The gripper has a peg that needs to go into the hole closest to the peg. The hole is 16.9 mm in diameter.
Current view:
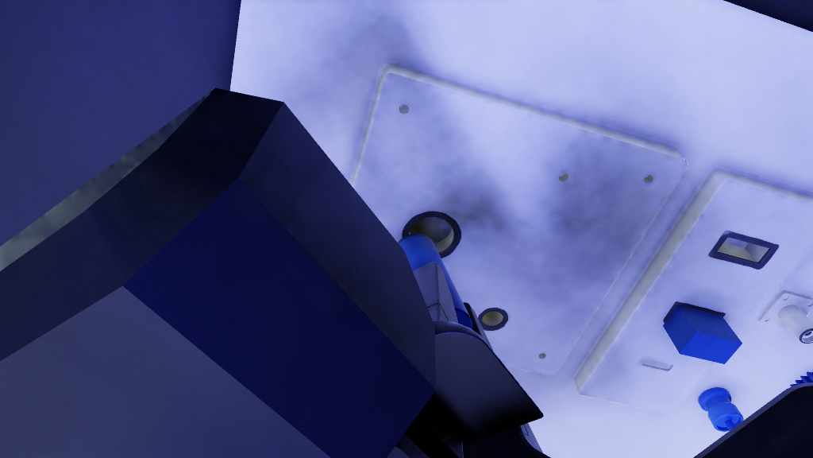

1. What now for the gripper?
Tilt the peg's rear end 10° left and 6° to the far side, pivoting on its leading end. Move the peg 6.7 mm right and 4.5 mm to the near side. Then guide it straight in.
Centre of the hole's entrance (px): [431, 236]
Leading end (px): [414, 251]
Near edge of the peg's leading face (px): [412, 232]
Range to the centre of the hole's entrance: 20.2 cm
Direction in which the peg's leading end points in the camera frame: [-0.18, -0.43, 0.88]
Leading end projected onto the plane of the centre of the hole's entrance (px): [414, 247]
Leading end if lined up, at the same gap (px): [431, 240]
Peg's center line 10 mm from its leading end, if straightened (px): [414, 267]
